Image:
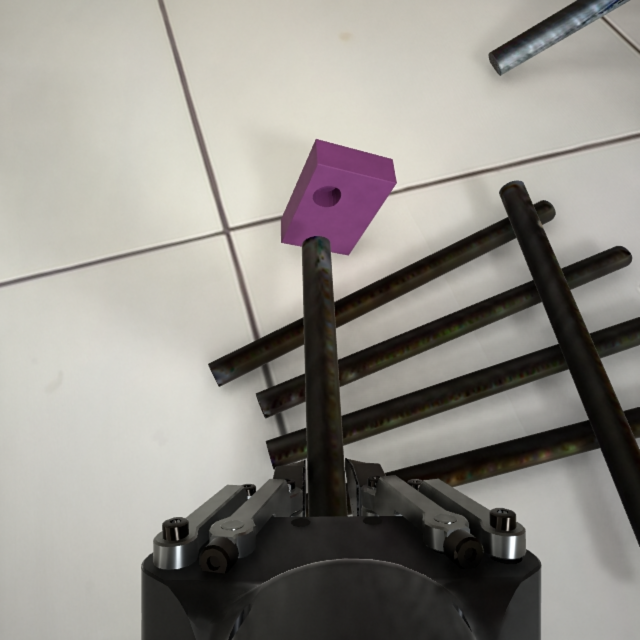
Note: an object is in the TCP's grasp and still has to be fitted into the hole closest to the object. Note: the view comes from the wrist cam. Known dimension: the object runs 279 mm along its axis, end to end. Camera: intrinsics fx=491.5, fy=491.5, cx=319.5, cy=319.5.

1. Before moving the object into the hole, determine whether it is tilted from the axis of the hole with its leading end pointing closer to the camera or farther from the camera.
farther

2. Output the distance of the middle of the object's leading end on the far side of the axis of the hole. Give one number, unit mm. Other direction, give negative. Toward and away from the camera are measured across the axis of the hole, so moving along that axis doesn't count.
4.5

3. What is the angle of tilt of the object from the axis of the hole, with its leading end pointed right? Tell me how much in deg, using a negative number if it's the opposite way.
1

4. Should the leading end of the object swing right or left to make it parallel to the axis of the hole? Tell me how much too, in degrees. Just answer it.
left, 1°

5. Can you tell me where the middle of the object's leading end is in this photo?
(316, 245)

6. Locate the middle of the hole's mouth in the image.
(327, 196)

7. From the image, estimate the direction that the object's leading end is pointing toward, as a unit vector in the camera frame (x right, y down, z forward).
[-0.04, -0.84, 0.55]

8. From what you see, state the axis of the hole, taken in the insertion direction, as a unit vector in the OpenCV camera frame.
[-0.05, -0.87, 0.50]

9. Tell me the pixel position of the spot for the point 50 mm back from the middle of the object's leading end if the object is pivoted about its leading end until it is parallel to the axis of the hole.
(320, 315)

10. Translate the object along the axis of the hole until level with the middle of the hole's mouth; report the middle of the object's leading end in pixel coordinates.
(314, 202)
